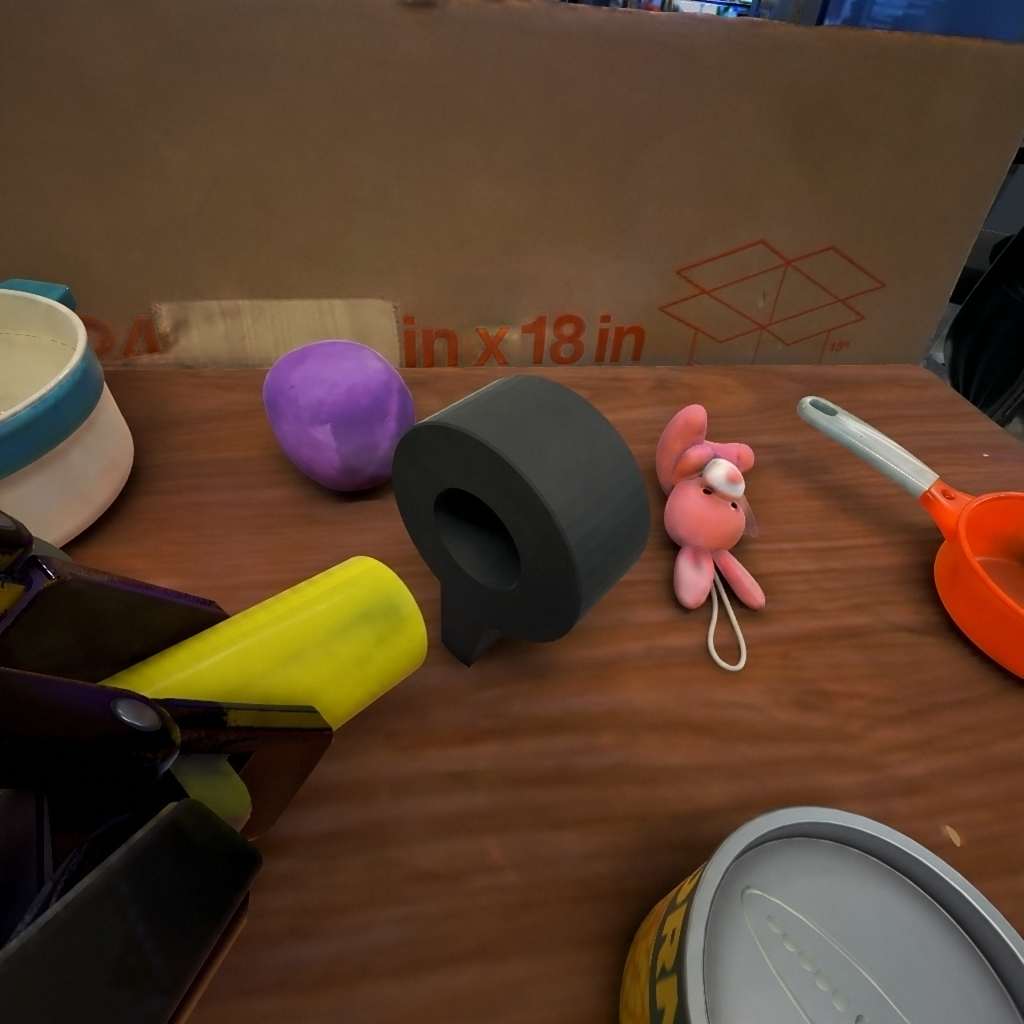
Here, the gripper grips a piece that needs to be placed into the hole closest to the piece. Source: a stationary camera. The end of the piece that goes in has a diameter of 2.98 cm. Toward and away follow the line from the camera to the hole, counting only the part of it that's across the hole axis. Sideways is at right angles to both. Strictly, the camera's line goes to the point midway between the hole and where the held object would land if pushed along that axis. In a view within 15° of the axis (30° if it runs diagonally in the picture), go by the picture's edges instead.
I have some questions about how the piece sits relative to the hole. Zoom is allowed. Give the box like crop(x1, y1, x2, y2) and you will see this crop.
crop(160, 370, 610, 820)
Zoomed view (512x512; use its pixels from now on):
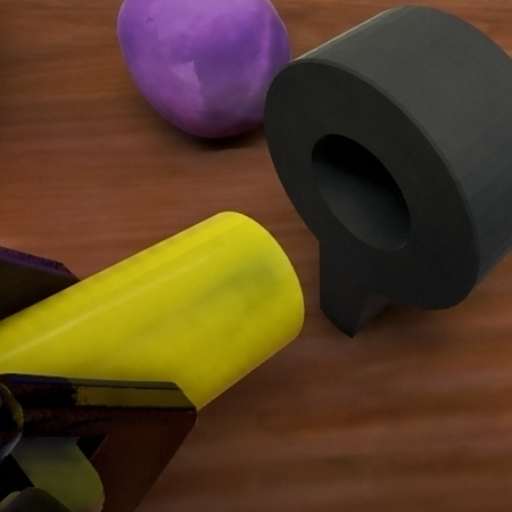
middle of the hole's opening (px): (358, 194)
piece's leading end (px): (253, 277)
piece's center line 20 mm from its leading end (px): (168, 329)
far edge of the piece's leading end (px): (224, 298)
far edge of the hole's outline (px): (333, 213)
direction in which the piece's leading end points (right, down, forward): [0.61, -0.34, 0.72]
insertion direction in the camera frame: [0.65, -0.50, 0.57]
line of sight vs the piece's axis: 60°
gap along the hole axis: 30 mm
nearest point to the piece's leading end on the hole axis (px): (254, 273)
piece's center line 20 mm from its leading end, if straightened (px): (168, 342)
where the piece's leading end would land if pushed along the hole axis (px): (357, 198)
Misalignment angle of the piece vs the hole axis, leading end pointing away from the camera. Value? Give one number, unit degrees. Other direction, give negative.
12
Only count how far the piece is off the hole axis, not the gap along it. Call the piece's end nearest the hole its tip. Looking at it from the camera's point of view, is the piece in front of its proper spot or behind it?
behind
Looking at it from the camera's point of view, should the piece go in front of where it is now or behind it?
front
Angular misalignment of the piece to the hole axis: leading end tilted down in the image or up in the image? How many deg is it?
6° down
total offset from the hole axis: 2 mm
